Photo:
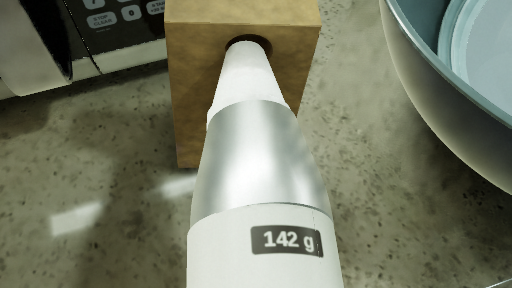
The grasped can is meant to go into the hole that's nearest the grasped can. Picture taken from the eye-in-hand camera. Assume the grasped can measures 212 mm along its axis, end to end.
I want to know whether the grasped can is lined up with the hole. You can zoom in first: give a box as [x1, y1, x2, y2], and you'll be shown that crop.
[120, 0, 330, 210]
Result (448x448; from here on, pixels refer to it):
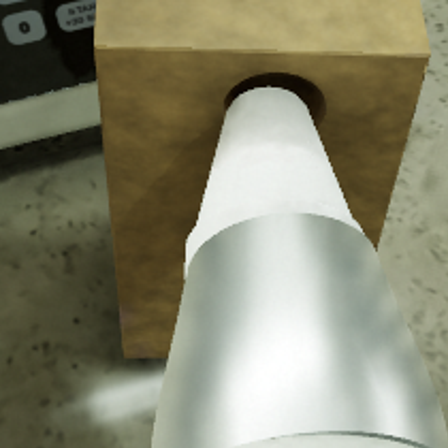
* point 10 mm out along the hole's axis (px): (277, 143)

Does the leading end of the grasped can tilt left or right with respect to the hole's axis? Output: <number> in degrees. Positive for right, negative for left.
-0.2
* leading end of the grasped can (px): (266, 109)
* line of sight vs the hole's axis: 45.7 degrees
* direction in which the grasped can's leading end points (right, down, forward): [-0.07, -0.84, 0.54]

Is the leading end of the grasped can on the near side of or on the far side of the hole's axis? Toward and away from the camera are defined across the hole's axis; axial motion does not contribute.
near side

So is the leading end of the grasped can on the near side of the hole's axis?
yes

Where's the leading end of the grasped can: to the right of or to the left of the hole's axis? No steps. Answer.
left

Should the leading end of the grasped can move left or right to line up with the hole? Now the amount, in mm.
right, 2 mm
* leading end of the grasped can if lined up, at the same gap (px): (275, 116)
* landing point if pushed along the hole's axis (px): (266, 102)
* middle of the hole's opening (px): (274, 109)
